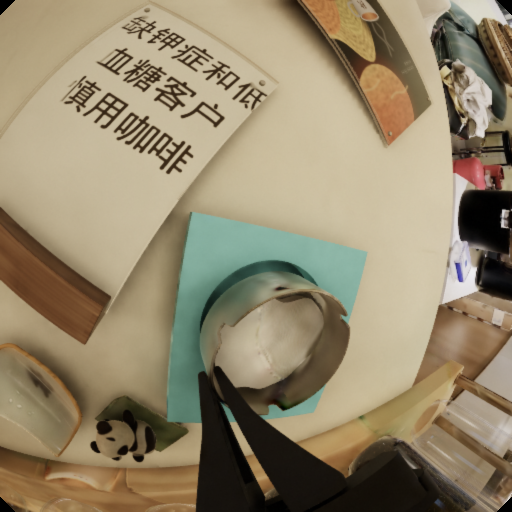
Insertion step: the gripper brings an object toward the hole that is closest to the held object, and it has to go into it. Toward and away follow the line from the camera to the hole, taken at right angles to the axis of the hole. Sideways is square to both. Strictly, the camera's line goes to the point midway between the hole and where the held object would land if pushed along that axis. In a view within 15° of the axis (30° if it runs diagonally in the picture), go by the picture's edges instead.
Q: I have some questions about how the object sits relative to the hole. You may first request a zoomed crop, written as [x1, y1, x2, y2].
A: [150, 230, 360, 440]
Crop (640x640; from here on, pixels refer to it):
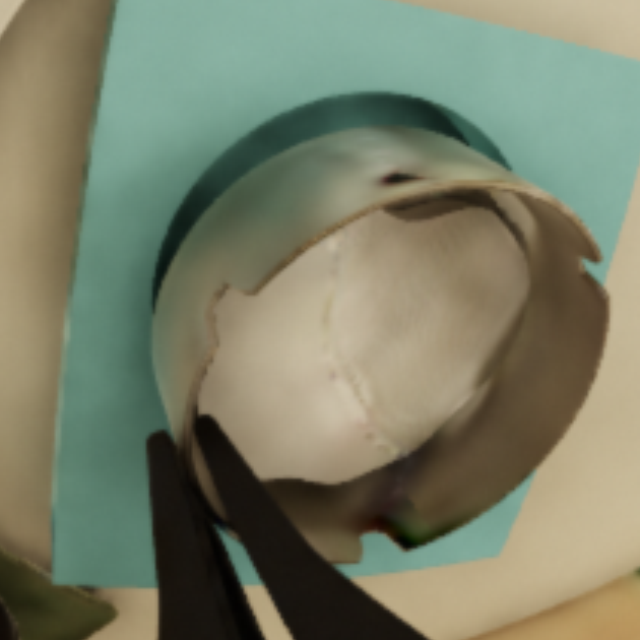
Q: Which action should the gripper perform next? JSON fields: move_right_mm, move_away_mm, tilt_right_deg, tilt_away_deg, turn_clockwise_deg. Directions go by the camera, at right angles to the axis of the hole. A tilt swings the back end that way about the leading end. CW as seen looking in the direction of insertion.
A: {"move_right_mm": 3.8, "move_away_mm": -0.6, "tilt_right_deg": 0, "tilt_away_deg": -5, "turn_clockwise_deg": 0}
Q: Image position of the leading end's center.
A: (353, 316)
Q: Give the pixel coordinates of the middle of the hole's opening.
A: (357, 292)
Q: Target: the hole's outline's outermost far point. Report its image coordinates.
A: (449, 403)
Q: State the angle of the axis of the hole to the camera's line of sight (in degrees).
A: 34°
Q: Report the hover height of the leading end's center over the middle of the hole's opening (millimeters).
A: 5.0 mm
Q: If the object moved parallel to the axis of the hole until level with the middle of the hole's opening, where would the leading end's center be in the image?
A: (344, 305)
